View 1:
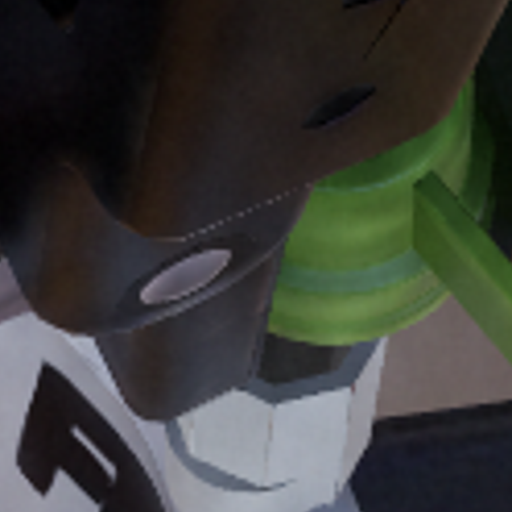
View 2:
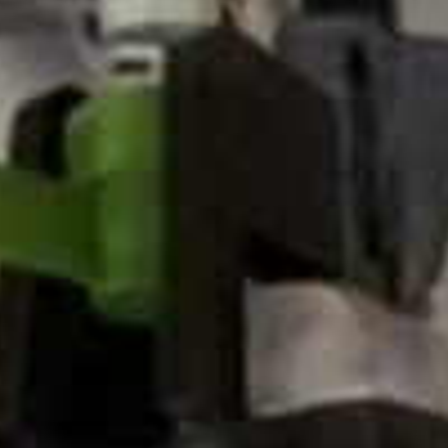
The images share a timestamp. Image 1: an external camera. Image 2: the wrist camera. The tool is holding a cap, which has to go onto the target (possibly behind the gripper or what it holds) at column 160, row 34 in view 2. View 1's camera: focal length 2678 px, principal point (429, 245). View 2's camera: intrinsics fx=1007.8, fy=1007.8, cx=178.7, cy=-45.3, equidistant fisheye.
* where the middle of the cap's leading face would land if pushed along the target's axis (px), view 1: (317, 287)
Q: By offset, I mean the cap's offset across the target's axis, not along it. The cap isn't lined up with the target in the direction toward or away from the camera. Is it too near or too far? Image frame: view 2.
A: Too far
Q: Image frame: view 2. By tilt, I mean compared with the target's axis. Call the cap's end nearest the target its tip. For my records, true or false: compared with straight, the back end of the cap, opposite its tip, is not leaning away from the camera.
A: True
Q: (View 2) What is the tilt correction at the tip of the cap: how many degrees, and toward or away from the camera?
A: 23° toward the camera
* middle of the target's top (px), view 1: (281, 314)
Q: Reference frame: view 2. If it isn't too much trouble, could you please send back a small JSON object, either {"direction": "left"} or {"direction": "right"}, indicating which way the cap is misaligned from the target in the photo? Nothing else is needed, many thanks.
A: {"direction": "left"}
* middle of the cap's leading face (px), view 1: (332, 188)
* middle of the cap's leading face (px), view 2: (150, 125)
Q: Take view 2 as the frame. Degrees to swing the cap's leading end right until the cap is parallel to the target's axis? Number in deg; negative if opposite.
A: 0
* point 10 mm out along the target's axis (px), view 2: (166, 130)
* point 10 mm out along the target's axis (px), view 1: (295, 206)
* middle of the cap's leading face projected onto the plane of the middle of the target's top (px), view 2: (145, 39)
